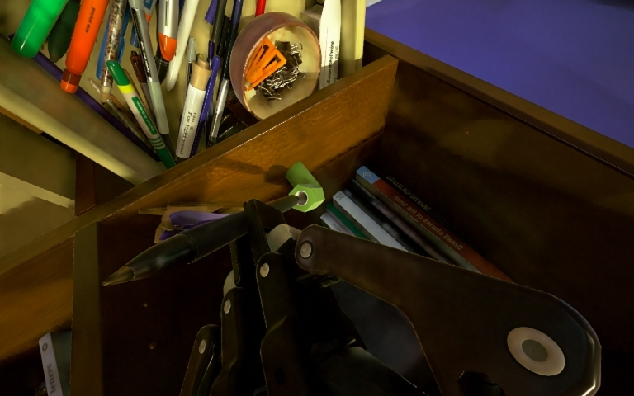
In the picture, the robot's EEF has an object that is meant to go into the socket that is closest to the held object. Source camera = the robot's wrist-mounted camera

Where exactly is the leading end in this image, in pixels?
(296, 198)

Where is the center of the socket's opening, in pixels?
(301, 198)

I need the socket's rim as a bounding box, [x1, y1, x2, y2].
[294, 191, 307, 204]

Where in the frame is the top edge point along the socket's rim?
(299, 191)

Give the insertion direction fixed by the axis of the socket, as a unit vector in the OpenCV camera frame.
[0.29, -0.06, 0.96]

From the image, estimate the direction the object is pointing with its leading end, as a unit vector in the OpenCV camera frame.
[0.21, -0.13, 0.97]

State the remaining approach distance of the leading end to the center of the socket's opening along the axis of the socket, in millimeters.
Unclear from this far: probably 0 to 19 mm. A closer look would help.

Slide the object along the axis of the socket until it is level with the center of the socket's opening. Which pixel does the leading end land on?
(299, 198)

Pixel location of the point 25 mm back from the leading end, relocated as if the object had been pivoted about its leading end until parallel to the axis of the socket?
(284, 200)

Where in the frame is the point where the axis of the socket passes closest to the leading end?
(297, 198)

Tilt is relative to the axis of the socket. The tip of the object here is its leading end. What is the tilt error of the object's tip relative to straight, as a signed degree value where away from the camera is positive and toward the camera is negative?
+3°

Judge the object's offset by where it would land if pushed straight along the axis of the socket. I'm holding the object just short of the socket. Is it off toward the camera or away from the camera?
It's off away from the camera.

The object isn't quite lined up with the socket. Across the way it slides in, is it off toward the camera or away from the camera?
away

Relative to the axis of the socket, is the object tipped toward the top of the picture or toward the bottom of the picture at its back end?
Down

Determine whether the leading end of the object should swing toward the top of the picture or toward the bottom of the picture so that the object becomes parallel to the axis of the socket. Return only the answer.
Down
